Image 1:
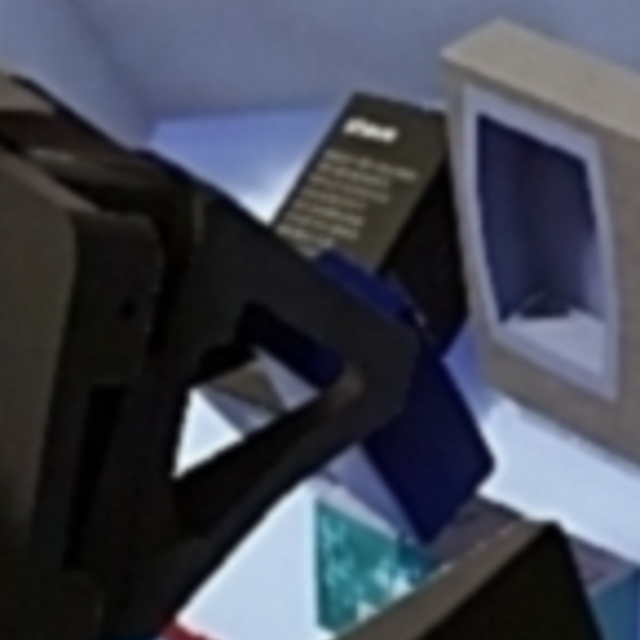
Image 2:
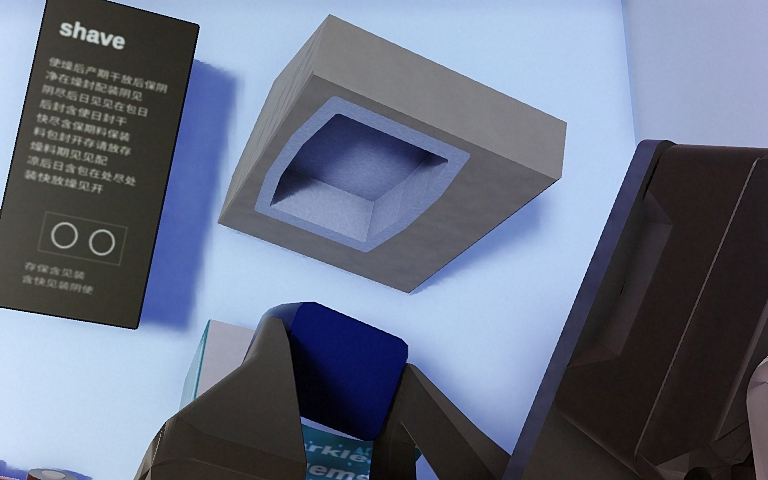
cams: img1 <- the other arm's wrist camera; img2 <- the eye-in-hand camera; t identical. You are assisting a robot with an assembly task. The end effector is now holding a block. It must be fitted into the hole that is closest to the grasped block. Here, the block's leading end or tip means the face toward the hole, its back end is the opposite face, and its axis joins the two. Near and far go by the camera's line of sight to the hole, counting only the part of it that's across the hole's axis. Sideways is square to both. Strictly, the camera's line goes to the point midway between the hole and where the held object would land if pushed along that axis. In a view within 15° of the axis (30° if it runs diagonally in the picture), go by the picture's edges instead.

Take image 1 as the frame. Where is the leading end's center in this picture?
(415, 358)
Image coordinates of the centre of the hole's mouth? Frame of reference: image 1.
(539, 247)
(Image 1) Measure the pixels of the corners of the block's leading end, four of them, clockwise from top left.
(321, 240), (419, 302), (508, 468), (413, 405)
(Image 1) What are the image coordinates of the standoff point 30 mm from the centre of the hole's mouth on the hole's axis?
(438, 321)
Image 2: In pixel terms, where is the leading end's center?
(331, 325)
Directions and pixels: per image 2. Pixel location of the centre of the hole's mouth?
(352, 185)
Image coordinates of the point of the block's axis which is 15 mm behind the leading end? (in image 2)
(308, 383)
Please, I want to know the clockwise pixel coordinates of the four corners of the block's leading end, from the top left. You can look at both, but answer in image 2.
(258, 309), (297, 293), (419, 345), (357, 350)
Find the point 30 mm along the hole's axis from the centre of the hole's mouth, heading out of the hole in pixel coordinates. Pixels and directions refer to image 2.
(328, 284)
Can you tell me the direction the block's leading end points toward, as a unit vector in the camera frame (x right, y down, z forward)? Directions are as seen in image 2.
[0.34, -0.90, 0.25]
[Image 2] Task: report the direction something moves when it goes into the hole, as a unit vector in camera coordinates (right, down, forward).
[0.18, -0.86, 0.48]
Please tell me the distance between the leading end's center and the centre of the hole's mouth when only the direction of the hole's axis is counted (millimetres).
39.8
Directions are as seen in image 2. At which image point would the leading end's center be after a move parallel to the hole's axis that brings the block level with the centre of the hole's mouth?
(362, 191)
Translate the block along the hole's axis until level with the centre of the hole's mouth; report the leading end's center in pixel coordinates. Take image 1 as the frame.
(551, 256)
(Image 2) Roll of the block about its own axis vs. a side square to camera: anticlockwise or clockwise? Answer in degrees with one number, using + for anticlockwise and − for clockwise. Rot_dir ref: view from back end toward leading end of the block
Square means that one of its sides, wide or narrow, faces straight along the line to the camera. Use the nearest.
-12
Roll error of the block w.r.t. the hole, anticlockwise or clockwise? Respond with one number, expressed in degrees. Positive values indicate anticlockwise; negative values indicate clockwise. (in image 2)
2
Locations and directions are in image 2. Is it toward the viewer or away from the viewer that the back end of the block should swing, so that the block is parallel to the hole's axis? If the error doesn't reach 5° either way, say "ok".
toward
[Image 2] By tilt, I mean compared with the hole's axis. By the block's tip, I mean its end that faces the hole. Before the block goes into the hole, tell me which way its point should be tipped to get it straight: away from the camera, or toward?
Away
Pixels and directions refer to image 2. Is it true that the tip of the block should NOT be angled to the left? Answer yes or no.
no
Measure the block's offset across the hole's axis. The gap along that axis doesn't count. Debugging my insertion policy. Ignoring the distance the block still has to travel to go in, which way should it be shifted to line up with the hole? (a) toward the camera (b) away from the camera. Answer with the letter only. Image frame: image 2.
a
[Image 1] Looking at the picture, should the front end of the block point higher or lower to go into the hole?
lower
